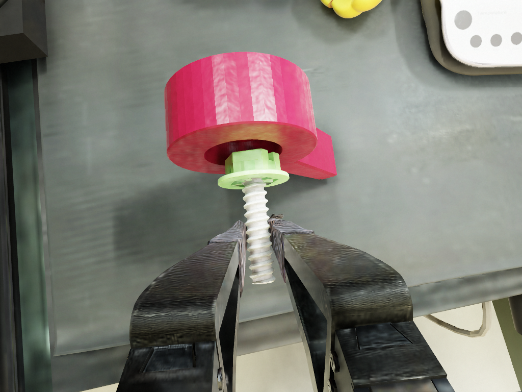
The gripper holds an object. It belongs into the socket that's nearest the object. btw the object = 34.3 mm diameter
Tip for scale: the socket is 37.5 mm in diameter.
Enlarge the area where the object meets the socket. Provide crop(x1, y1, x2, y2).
crop(90, 90, 350, 350)
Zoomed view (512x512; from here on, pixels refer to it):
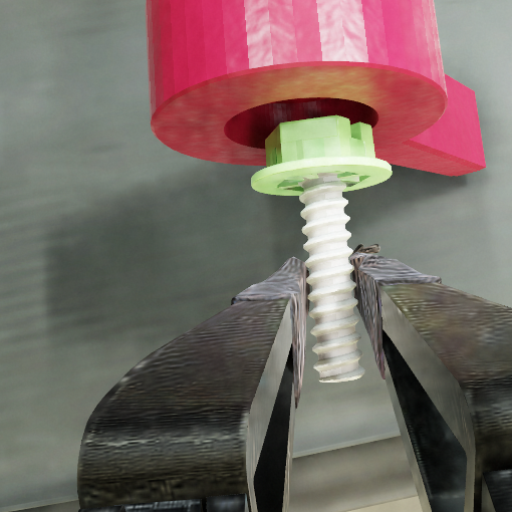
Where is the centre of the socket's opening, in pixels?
[302, 126]
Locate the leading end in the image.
[317, 131]
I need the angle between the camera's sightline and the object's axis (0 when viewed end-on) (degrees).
74°
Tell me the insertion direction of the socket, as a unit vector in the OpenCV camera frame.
[-0.10, -0.98, 0.18]
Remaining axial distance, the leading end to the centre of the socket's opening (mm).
1 mm
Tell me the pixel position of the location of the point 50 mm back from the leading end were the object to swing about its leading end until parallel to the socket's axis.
[337, 336]
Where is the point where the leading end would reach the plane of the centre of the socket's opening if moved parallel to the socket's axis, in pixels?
[317, 129]
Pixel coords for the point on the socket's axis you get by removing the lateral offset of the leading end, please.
[302, 129]
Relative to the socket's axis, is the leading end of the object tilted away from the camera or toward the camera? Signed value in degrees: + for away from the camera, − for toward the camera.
-2
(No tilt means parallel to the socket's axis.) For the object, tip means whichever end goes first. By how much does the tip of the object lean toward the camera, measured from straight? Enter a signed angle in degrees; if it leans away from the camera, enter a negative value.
2°
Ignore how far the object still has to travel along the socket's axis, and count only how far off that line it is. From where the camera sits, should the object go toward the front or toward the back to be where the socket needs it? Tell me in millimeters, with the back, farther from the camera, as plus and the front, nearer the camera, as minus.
-3 mm
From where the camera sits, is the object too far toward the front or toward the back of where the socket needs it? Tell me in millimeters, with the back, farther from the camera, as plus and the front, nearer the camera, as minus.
+3 mm
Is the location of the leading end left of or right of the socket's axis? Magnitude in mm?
Right, 4 mm
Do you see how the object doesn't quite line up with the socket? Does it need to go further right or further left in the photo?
It needs to go further left.
